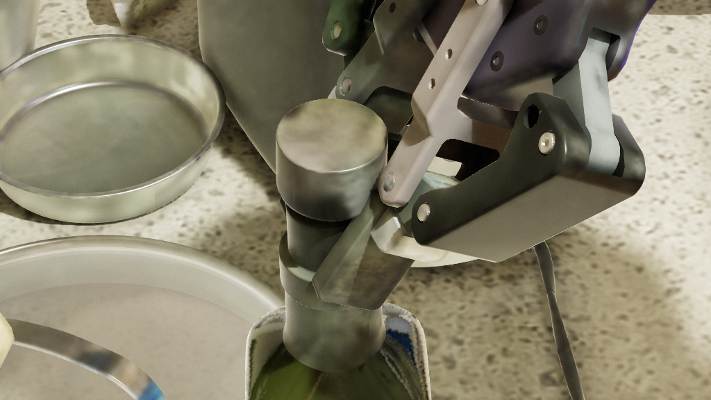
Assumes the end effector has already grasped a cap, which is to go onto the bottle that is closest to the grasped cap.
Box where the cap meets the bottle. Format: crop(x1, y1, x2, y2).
crop(230, 80, 400, 250)
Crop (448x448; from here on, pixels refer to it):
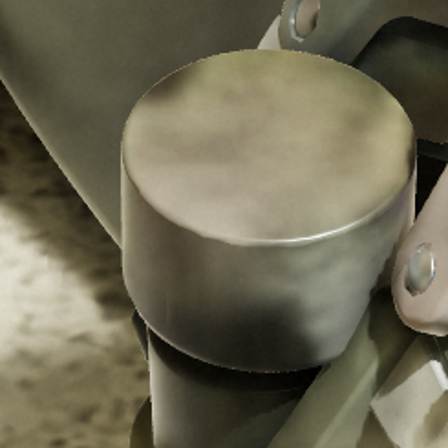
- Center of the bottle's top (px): [263, 314]
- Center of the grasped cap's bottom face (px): [266, 277]
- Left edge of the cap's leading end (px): [124, 278]
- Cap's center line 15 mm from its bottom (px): [268, 171]
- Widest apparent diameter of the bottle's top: 234 px
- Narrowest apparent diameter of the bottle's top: 156 px
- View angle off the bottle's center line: 48°
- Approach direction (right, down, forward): [0.02, 0.74, 0.67]
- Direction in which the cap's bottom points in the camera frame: [-0.02, 0.72, 0.69]
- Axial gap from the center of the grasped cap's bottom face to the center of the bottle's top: 5.7 mm
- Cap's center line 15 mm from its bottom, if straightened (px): [262, 168]
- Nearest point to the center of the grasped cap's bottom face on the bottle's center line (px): [261, 274]
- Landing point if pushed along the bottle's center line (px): [268, 318]
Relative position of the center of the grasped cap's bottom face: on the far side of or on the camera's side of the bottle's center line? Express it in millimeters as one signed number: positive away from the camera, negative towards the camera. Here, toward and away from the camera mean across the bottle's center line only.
-0.6
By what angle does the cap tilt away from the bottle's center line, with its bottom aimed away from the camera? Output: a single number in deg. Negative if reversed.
2
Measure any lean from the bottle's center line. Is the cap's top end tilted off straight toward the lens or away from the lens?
Toward the lens, 2 degrees.
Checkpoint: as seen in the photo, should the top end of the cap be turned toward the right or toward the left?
left
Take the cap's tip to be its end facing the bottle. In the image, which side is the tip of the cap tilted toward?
Left
